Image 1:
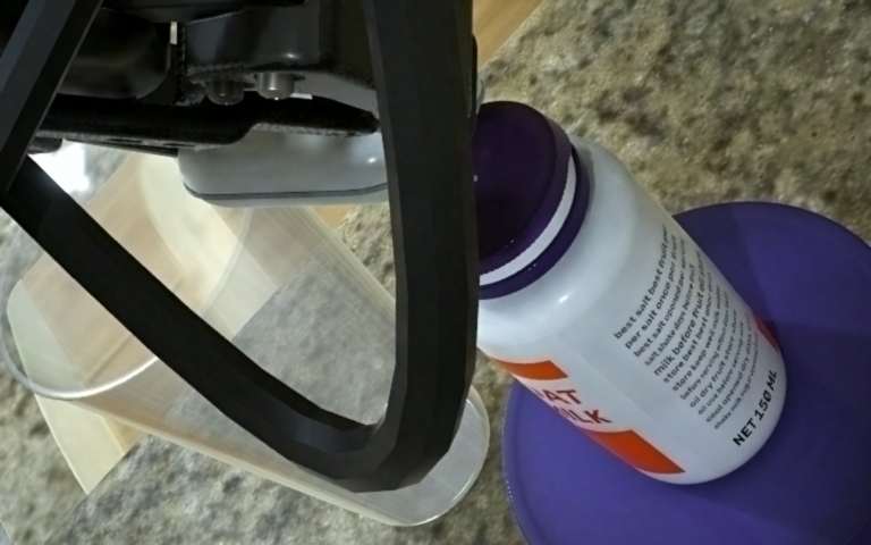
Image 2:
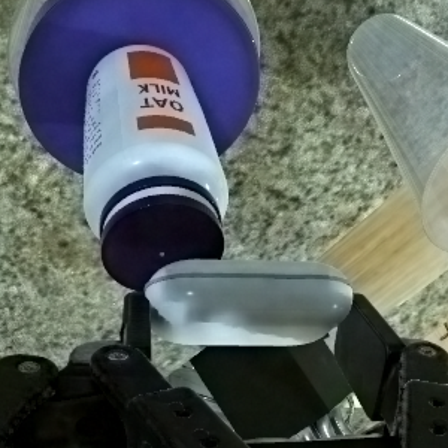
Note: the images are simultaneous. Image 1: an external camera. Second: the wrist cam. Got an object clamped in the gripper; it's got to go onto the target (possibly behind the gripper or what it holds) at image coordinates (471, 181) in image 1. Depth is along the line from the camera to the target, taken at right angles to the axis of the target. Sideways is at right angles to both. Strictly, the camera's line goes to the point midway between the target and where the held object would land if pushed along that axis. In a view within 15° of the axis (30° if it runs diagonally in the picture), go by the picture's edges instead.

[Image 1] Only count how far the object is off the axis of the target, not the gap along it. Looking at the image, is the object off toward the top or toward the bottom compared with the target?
It's off toward the bottom of the image.
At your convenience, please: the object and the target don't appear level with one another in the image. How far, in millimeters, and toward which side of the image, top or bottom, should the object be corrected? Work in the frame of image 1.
Toward the top, 14 mm
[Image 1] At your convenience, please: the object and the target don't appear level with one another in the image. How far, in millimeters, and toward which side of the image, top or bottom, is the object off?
Toward the bottom, 14 mm
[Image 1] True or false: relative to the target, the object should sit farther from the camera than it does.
False
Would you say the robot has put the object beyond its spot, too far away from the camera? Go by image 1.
Yes
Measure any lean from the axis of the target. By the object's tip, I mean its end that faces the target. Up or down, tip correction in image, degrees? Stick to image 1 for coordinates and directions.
Up 24°
